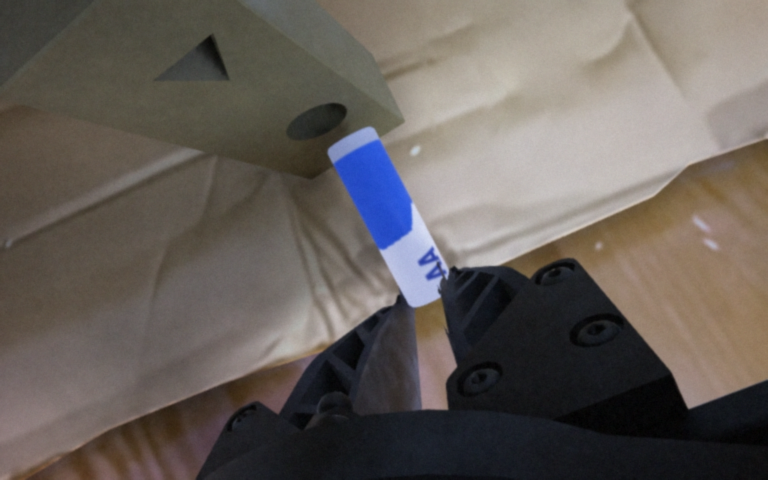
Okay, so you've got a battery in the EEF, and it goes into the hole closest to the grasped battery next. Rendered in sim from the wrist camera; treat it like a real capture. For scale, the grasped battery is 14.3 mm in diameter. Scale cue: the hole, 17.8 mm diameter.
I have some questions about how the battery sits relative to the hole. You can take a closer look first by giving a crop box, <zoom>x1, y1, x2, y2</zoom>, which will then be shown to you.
<zoom>200, 20, 500, 320</zoom>
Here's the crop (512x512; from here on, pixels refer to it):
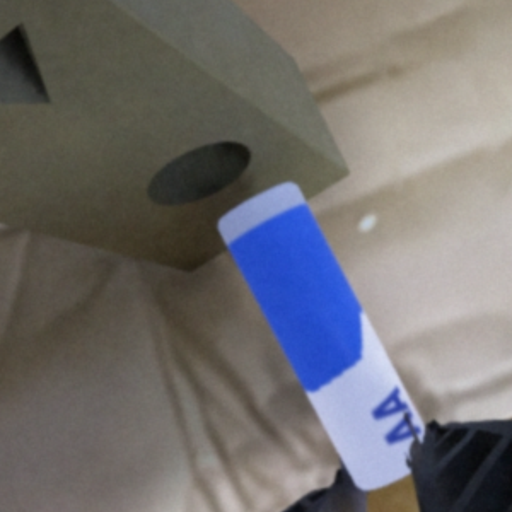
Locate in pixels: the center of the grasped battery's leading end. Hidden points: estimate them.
(254, 201)
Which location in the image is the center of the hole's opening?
(199, 175)
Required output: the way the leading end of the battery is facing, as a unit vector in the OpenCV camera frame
[-0.47, -0.88, -0.07]
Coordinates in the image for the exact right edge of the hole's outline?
(250, 151)
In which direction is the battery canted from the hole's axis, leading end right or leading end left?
left
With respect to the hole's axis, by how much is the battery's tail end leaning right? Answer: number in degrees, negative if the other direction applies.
3
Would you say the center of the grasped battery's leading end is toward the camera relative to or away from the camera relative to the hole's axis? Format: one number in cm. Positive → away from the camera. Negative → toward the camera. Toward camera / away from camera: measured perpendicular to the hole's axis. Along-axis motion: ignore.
0.0
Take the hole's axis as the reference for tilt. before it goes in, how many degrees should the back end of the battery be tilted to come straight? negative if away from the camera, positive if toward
+14°
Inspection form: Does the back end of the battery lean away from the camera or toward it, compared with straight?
The back end leans 14° away from the camera.
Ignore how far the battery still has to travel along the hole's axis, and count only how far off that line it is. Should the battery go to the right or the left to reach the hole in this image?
The left
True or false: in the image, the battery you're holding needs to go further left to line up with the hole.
True
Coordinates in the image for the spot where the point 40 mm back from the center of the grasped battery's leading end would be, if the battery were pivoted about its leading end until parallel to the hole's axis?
(361, 429)
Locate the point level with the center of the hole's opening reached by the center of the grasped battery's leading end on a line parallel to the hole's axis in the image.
(234, 158)
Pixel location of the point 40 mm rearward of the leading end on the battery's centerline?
(371, 421)
